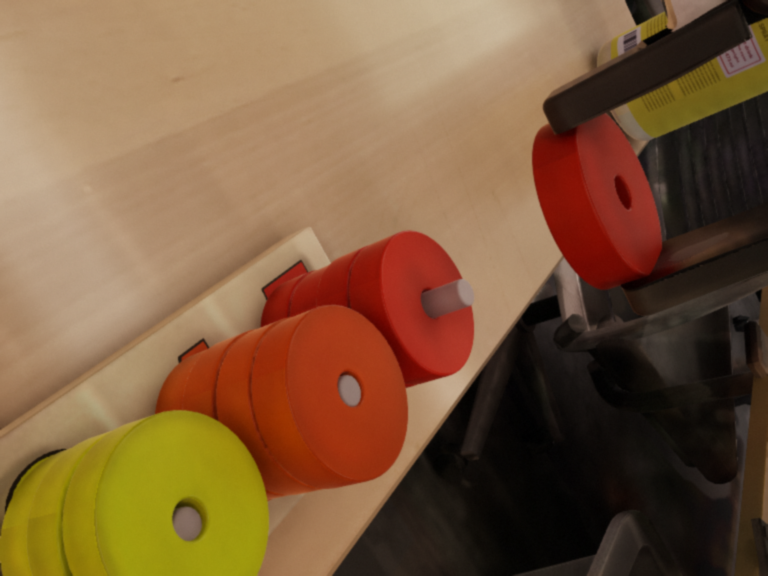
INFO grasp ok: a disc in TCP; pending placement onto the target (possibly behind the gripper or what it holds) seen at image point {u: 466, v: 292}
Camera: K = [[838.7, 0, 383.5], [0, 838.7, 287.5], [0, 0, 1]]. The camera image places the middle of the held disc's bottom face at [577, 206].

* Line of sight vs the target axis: 59.1 degrees
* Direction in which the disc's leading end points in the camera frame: [-0.76, 0.29, 0.58]
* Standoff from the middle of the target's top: 33.8 mm
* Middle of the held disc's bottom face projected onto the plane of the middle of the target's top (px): [449, 257]
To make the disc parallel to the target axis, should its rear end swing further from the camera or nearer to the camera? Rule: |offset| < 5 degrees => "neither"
neither
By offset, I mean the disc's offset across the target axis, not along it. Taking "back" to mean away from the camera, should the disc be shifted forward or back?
back
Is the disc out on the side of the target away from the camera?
No
